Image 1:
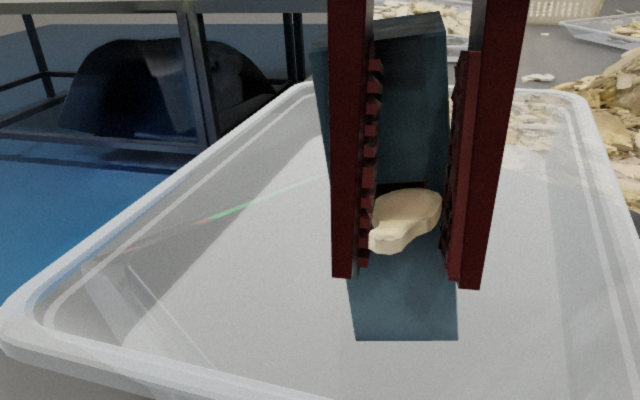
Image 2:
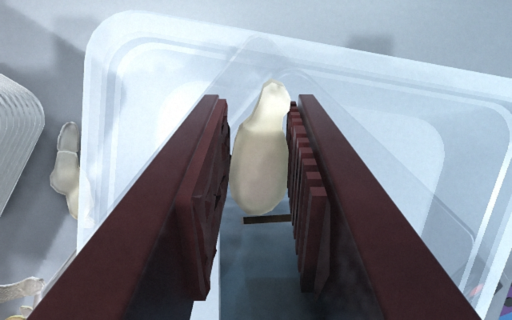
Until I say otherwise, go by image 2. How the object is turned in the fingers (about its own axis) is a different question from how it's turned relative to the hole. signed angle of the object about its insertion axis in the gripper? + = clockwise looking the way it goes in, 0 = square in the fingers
-9.7°
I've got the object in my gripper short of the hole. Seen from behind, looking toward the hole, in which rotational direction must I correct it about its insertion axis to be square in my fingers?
Clockwise
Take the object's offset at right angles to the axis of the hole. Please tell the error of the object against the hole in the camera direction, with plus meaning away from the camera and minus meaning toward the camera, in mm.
-1.5 mm
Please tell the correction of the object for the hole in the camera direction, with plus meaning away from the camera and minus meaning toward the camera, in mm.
+1.5 mm
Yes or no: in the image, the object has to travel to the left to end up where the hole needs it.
No
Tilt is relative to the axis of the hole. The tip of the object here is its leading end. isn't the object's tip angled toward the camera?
no
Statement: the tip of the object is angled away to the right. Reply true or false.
false
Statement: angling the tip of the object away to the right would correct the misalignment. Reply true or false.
true
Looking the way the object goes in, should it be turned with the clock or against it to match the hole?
With it
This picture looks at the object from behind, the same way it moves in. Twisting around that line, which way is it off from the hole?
Counterclockwise.
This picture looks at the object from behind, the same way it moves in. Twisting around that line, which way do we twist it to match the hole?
Clockwise.
